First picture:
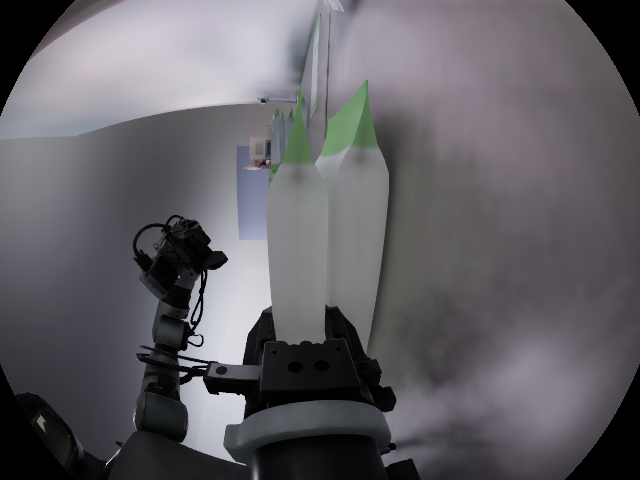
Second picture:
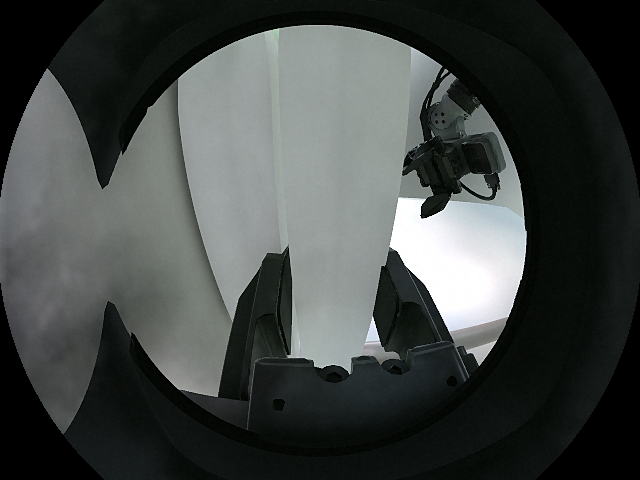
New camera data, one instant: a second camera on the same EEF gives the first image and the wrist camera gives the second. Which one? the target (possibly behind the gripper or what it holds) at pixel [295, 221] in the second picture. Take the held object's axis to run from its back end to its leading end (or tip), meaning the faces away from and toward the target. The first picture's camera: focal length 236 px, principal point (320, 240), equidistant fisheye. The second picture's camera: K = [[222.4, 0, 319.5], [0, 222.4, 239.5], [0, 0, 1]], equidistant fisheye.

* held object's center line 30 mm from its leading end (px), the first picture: (281, 291)
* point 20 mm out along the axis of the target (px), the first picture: (295, 269)
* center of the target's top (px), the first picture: (316, 269)
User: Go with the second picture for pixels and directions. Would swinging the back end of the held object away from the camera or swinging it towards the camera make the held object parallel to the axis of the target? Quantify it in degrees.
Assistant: towards, 0.5°
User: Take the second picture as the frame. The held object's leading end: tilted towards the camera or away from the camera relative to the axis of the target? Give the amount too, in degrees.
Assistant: towards, 0.5°
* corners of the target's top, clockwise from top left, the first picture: (311, 168), (335, 169), (323, 389), (308, 309)
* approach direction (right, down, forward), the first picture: [0.99, -0.01, 0.14]
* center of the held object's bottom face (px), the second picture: (298, 211)
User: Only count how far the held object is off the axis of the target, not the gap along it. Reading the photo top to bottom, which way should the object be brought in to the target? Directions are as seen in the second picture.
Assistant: Toward the bottom
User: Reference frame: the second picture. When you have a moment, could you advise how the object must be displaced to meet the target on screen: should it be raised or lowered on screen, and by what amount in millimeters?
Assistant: Lowered, 6.8 mm
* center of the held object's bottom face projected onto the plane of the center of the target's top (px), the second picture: (293, 211)
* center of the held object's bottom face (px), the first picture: (314, 290)
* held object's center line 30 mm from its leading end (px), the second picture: (347, 210)
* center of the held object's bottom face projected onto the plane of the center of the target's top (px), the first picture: (318, 290)
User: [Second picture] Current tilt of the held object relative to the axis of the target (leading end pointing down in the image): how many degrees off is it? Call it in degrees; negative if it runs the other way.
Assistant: 0.8
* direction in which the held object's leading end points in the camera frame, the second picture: [-1.00, 0.02, -0.04]
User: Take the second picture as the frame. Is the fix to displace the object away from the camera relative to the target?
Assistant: Yes
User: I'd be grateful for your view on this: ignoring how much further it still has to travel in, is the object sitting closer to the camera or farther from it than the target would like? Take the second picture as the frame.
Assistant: closer
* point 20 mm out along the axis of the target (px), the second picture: (324, 221)
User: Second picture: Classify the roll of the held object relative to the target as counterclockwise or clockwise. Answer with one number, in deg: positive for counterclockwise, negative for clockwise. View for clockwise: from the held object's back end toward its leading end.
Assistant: 0.9
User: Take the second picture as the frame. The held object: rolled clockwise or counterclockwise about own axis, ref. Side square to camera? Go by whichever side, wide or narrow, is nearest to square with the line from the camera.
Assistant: counterclockwise
